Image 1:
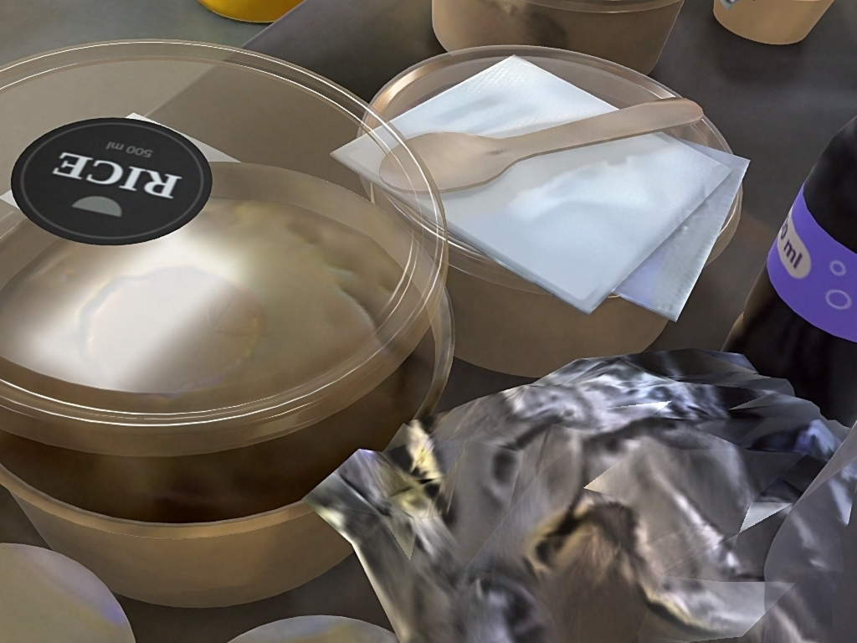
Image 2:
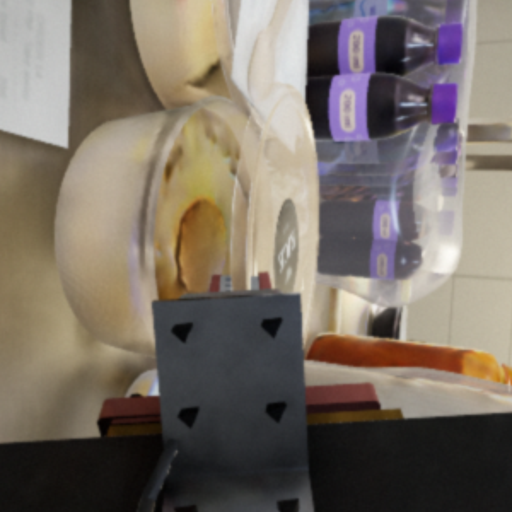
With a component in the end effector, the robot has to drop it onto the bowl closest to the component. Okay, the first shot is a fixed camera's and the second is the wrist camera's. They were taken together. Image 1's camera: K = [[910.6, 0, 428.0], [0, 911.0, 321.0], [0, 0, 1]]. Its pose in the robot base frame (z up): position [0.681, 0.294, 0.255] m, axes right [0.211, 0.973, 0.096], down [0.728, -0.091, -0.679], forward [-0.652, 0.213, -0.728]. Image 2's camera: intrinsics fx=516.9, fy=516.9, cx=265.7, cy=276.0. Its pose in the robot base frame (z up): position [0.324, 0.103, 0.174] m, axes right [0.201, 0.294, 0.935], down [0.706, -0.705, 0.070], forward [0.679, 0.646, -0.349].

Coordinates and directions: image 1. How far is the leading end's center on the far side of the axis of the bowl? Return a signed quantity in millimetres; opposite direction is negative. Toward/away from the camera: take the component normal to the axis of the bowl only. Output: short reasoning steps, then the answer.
Image 1: leading end at (174, 216), bowl at (207, 311)
Image 2: leading end at (280, 242), bowl at (227, 239)
Let g be the gap along the axis, d the offset away from image 1's camera, and s the offset to the right in image 1
s ≈ -5.7 mm
In image 1 it looks 26.4 mm out along the axis: 0.69 g + 0.72 d + 0.01 s = 26.4
In image 2 it looks 26.0 mm out along the axis: 0.91 g - 0.3 d + 0.3 s = 26.0
Solving: g = 32.3 mm, d = 5.7 mm
So: +5.7
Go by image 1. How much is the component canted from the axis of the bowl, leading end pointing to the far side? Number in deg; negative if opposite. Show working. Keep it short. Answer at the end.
If it were straight, the component would be seen about 50° from end-on
It's seen about 46° from end-on
Its rear end leans 50 - 46 = 4° to the near side, so its leading end points to the far side
So: +4
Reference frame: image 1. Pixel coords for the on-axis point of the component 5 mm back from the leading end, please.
(173, 202)
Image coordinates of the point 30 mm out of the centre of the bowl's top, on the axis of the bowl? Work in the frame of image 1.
(198, 234)
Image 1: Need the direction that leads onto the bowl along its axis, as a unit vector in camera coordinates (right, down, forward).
[-0.10, 0.68, 0.73]
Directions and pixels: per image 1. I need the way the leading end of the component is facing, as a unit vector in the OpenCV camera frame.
[-0.18, 0.64, 0.75]
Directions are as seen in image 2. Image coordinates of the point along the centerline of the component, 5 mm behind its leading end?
(290, 243)
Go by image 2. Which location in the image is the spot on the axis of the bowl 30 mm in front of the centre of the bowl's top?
(281, 242)
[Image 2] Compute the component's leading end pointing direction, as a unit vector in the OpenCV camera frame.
[-0.96, -0.06, 0.26]
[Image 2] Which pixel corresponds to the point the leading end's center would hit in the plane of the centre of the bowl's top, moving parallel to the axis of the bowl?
(221, 239)
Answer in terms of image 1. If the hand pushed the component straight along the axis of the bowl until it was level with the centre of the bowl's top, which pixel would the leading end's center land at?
(186, 300)
